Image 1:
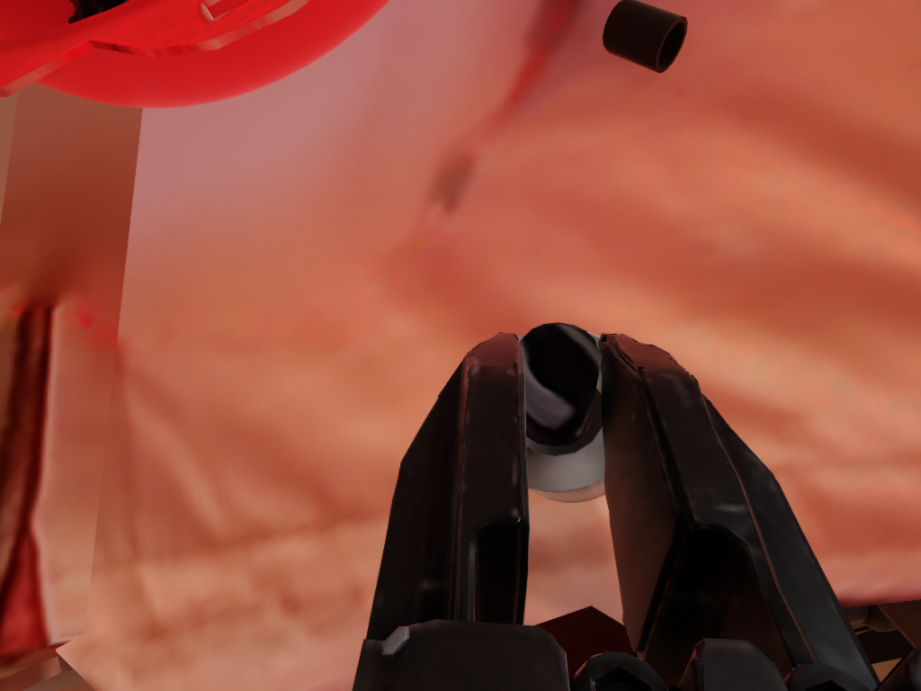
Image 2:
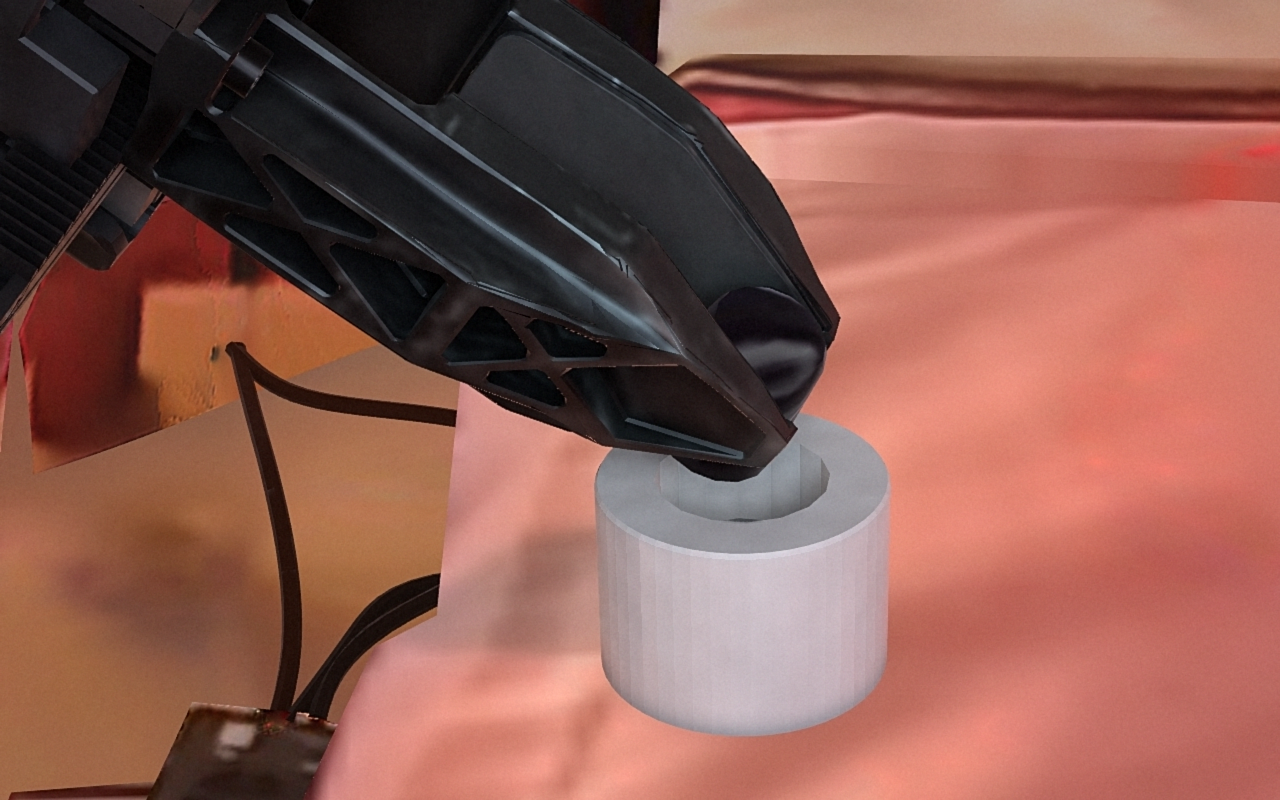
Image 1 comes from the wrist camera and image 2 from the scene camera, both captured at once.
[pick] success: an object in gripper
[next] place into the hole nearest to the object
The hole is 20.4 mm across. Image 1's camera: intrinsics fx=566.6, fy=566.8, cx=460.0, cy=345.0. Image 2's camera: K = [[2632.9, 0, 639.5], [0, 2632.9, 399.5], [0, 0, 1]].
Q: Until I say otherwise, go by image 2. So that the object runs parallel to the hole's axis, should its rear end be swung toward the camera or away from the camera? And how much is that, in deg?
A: away, 20°
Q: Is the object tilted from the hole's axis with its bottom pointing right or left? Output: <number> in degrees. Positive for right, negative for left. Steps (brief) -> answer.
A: Bottom at [714, 432]
20 mm back along its center line: [775, 322]
If it were straight, that would be at [711, 279]
The difference has a component of 62.9 px right
At about 8.87 px/mm, that's 62.9 / 8.87 = 7.1 mm
Its rear end leans asin(7.1 / 20) = 21° that way, so its bottom points left
So: -21
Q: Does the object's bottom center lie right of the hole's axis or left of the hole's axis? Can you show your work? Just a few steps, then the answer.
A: Bottom at [714, 432], hole at [742, 476]
Gap along the axis ≈ 5.5 mm
Pushed straight in, it lands at [714, 472]
Its miss has a component of 27.3 px left
Scale that way ≈ 8.47 px/mm
Offset = 27.3 / 8.47 = 3.2 mm
So: left
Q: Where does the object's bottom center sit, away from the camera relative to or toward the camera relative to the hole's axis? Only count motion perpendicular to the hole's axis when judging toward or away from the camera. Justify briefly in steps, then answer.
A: Image 2: bottom at [714, 432], hole at [742, 476]
Image 1: bottom at [552, 415], hole at [555, 405]
Let g be the gap along the axis, d the offset away from image 2's camera, and s the offset to the right in image 2
s ≈ -3.2 mm
In image 2 it looks 5.2 mm out along the axis: 0.86 g + 0.5 d = 5.2
In image 1 it looks -1.4 mm across the axis (right is positive): -0.99 d + 0.14 s = -1.4
Solving: g = 5.5 mm, d = 1.0 mm
So: away
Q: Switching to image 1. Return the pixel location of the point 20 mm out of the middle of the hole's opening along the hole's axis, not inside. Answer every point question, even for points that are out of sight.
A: [540, 378]
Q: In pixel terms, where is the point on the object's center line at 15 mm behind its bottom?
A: [557, 362]
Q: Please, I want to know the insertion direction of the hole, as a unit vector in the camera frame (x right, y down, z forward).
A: [0.28, 0.33, 0.90]
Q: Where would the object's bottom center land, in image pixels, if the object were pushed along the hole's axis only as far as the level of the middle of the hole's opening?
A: [556, 421]
